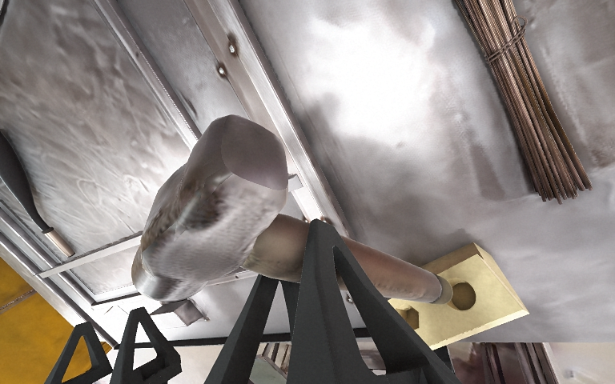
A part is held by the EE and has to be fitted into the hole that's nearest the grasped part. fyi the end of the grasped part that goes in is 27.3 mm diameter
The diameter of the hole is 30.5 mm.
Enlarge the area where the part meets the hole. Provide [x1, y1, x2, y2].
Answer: [380, 230, 490, 340]
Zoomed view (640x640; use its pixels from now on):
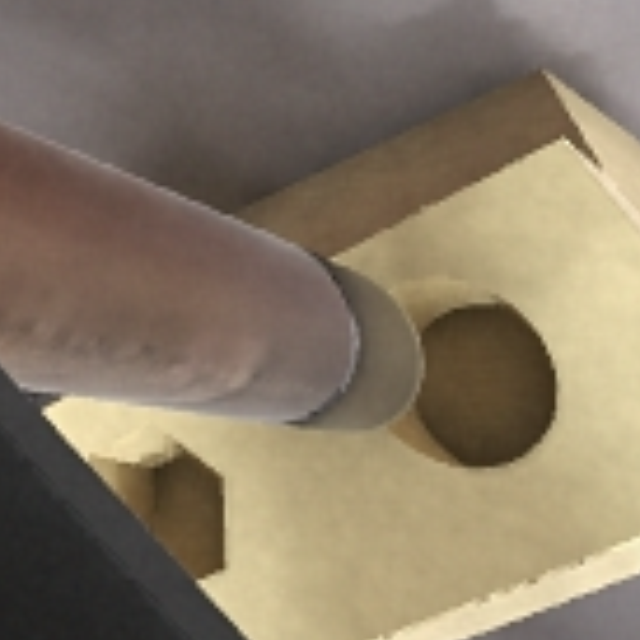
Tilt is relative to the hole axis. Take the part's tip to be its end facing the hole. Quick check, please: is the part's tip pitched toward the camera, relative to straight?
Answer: No
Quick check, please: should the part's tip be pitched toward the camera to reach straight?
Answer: Yes
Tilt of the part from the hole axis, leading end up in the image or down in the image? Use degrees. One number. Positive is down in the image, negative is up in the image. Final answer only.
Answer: -2
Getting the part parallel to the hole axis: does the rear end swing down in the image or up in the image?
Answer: Up
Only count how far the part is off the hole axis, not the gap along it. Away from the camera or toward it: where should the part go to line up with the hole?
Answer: Toward it
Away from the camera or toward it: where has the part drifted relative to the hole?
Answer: Away from it
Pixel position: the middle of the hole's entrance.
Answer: [451, 369]
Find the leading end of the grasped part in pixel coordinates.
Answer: [339, 348]
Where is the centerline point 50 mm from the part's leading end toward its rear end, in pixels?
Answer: [219, 314]
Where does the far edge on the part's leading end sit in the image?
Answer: [261, 315]
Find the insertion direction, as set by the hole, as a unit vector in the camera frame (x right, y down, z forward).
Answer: [0.71, 0.40, 0.58]
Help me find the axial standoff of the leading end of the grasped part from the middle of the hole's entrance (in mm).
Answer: 18.1 mm
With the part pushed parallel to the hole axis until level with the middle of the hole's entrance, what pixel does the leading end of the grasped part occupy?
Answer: [376, 363]
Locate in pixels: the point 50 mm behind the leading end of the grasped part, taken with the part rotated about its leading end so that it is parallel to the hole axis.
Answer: [214, 298]
